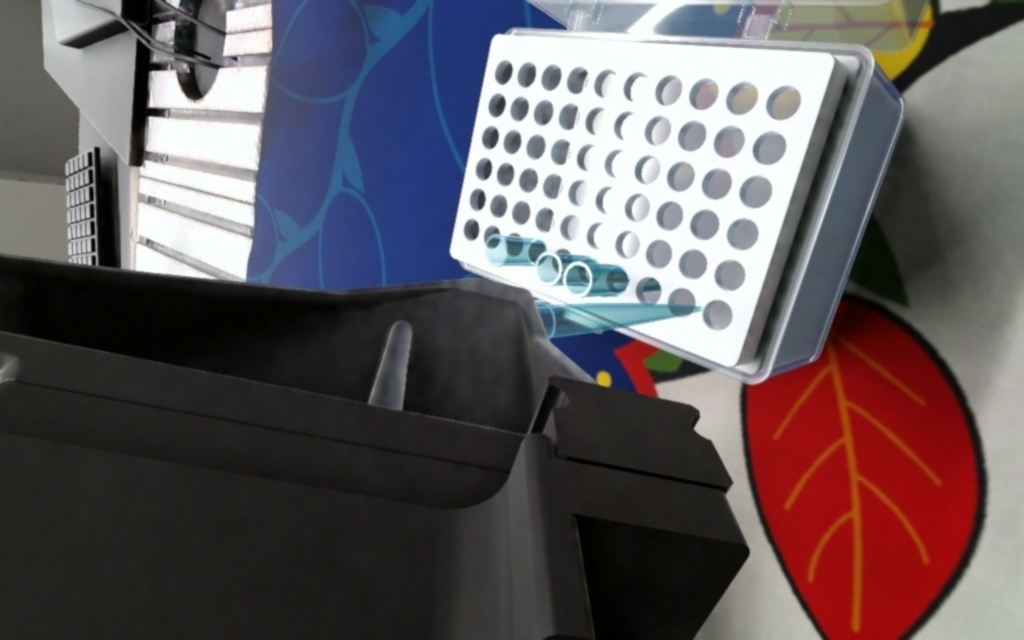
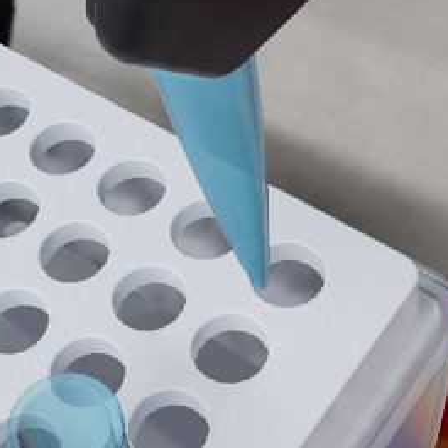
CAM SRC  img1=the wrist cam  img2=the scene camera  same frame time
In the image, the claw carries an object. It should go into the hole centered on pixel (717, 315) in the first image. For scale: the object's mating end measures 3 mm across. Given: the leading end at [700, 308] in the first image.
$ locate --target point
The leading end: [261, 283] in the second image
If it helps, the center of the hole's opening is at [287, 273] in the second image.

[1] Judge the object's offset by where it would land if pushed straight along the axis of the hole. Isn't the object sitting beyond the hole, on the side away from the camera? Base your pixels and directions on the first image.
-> Yes
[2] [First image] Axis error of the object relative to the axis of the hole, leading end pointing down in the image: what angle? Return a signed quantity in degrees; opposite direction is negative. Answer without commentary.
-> -1
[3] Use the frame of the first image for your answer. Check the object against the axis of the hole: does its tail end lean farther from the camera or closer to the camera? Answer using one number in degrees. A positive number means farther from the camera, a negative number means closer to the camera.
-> 12
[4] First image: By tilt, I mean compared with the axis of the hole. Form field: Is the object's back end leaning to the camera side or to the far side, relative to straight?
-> The back end leans 12° to the far side.
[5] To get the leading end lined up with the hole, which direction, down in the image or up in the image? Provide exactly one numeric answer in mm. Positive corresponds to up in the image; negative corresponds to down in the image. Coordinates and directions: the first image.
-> -2.0
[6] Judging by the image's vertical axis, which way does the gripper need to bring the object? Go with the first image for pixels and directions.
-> Down
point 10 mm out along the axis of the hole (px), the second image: [283, 220]
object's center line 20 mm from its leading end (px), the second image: [242, 211]
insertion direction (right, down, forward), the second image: [0.15, 0.60, 0.78]
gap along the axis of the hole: 2.6 mm
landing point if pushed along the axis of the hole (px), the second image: [262, 295]
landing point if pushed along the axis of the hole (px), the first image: [705, 308]
